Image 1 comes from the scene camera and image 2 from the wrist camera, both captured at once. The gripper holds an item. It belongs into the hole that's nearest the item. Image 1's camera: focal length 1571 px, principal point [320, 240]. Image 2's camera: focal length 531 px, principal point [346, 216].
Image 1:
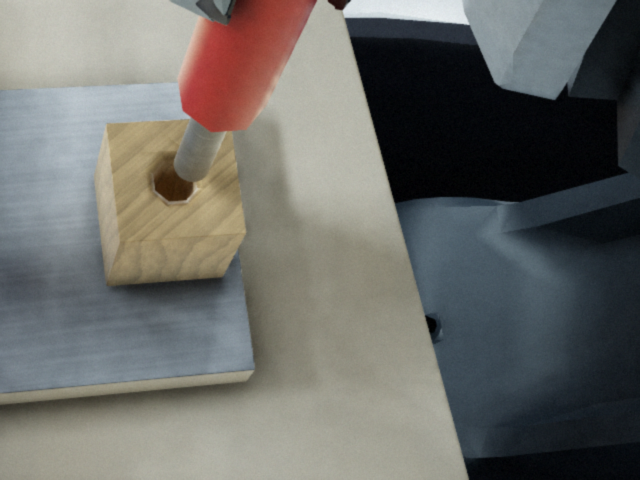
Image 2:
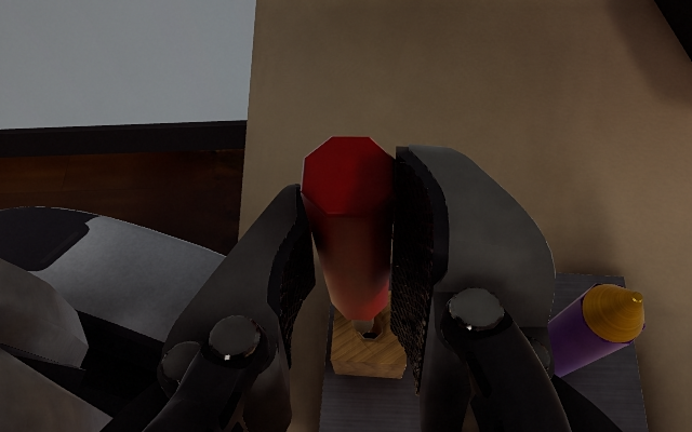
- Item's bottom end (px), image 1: [191, 165]
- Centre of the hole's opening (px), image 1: [176, 178]
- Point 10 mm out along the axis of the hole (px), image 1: [182, 162]
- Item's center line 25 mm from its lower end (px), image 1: [209, 122]
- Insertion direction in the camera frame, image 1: [-0.22, 0.32, 0.92]
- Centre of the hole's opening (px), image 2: [370, 325]
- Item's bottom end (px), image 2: [362, 322]
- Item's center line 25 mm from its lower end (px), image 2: [361, 305]
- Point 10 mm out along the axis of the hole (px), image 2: [370, 318]
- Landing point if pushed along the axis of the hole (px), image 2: [363, 326]
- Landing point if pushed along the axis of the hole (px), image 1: [188, 174]
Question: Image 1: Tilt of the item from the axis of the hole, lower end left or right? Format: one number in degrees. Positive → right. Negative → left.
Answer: 0
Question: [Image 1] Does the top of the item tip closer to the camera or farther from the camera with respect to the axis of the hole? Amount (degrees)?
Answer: 1 degree farther
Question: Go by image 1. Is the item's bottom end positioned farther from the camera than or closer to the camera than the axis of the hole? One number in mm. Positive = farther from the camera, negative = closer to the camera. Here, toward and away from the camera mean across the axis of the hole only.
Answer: 1.9
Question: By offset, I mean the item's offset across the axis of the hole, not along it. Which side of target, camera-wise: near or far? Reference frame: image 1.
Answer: Far.
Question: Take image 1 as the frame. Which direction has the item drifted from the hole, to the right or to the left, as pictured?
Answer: It has drifted to the right.
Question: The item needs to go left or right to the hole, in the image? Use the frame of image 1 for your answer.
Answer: Left
